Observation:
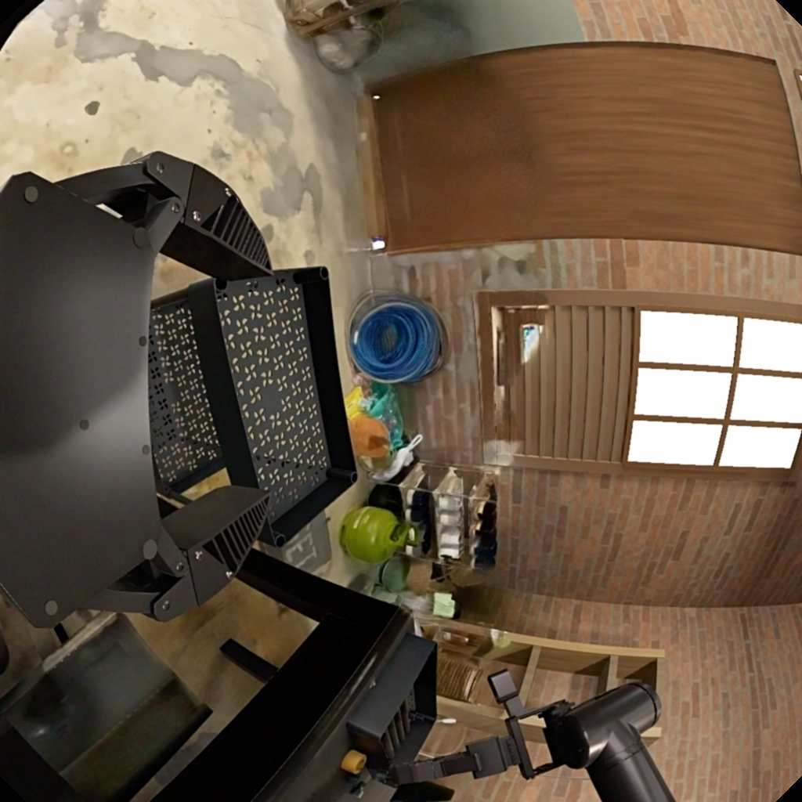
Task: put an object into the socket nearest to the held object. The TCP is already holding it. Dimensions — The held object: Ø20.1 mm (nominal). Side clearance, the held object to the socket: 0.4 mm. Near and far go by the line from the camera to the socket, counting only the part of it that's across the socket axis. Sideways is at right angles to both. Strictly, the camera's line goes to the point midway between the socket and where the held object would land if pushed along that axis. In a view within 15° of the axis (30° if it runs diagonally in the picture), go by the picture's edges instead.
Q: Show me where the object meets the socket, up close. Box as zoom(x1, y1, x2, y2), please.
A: zoom(330, 702, 430, 802)
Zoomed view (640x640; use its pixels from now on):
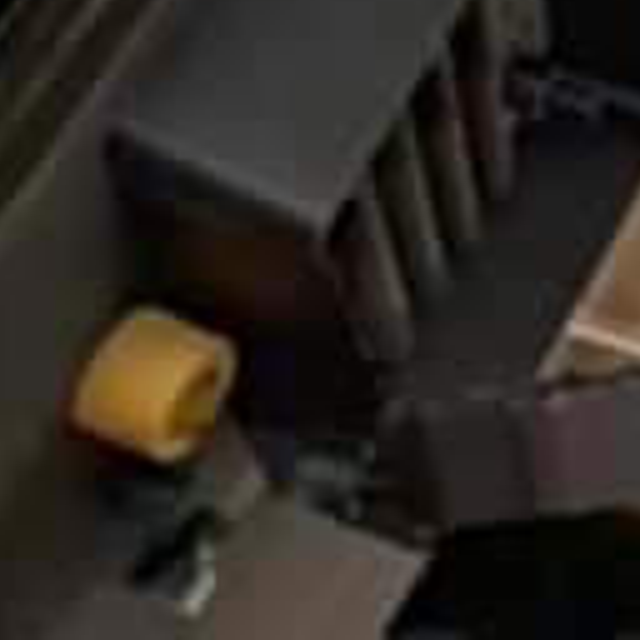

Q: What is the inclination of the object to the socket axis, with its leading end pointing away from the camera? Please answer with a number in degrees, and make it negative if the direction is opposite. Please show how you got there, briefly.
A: If it were straight, the object would be seen about 75° from end-on
It's seen about 84° from end-on
Its back end leans 84 - 75 = 9° away from the camera, so its leading end points toward the camera
Final answer: -9

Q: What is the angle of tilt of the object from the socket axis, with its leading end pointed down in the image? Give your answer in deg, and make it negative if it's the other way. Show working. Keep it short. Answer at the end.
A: Leading end at (298, 467)
10 mm back along its center line: (344, 476)
If it were straight, that would be at (339, 484)
The difference has a component of 9.0 px up in the image
At about 4.05 px/mm, that's 9.0 / 4.05 = 2.2 mm
Its back end leans asin(2.2 / 10) = 13° that way, so its leading end points down in the image
Final answer: 13

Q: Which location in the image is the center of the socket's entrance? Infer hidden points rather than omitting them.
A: (195, 403)

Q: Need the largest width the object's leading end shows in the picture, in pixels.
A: 80

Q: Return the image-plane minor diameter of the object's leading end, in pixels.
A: 10

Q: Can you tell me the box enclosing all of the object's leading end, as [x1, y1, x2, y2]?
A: [287, 429, 310, 506]

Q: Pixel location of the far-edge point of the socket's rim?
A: (208, 409)

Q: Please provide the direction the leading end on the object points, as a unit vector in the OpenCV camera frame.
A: [-0.98, -0.07, 0.19]

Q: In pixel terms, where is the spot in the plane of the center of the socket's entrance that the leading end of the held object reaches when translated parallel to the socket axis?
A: (178, 414)
